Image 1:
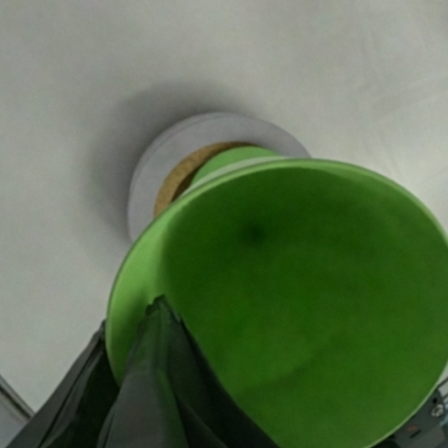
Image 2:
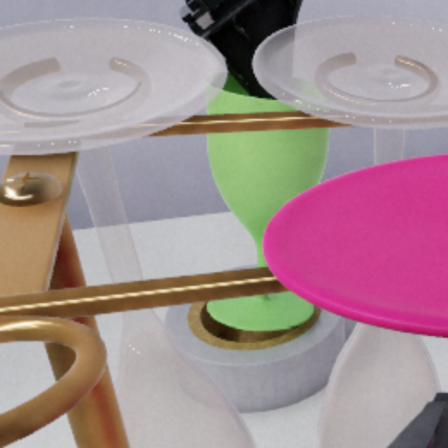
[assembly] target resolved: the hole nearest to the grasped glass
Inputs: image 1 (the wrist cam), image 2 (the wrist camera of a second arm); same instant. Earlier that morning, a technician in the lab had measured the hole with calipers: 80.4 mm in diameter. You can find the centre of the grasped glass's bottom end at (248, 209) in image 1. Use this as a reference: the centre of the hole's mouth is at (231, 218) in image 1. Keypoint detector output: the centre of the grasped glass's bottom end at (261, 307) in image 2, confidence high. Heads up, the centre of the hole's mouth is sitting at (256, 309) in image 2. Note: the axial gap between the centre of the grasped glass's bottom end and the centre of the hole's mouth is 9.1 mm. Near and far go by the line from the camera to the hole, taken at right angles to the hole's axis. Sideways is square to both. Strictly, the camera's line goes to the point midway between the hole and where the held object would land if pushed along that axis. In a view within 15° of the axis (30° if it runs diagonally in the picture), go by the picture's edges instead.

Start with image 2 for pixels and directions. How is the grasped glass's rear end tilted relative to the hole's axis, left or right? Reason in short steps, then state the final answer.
Leading end at (261, 307)
50 mm back along its center line: (264, 246)
If it were straight, that would be at (253, 251)
The difference has a component of 11.3 px right
At about 1.46 px/mm, that's 11.3 / 1.46 = 7.7 mm
Its rear end leans asin(7.7 / 50) = 9° that way, so its leading end points left
Final answer: Right
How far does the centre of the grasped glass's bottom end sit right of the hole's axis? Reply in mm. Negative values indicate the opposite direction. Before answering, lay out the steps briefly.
Leading end at (261, 307), hole at (256, 309)
Gap along the axis ≈ 9.1 mm
Pushed straight in, it lands at (263, 317)
Its miss has a component of 5.6 px right
Scale that way ≈ 1.39 px/mm
Offset = 5.6 / 1.39 = 4.0 mm
Final answer: 4.0
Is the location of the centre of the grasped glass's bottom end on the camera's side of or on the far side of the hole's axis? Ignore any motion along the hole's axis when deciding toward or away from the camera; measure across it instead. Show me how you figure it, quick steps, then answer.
Image 2: leading end at (261, 307), hole at (256, 309)
Image 1: leading end at (248, 209), hole at (231, 218)
Let g be the gap along the axis, d the offset away from image 2's camera, and s the offset to the right in image 2
s ≈ 4.0 mm
In image 2 it looks 1.0 mm out along the axis: 0.81 g + 0.58 d = 1.0
In image 1 it looks 11.5 mm across the axis (right is positive): -0.98 d + 0.18 s = 11.5
Solving: g = 9.1 mm, d = -11.0 mm
Final answer: Camera's side
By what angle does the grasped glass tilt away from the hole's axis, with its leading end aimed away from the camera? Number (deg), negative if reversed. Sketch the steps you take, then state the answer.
If it were straight, the grasped glass would be seen about 54° from end-on
It's seen about 62° from end-on
Its rear end leans 62 - 54 = 8° away from the camera, so its leading end points towards the camera
Final answer: -8
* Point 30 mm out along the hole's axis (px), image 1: (243, 233)
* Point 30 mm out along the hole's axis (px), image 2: (251, 277)
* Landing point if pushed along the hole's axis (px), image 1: (244, 205)
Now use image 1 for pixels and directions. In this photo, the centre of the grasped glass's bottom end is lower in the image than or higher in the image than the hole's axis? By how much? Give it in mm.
8.3 mm higher
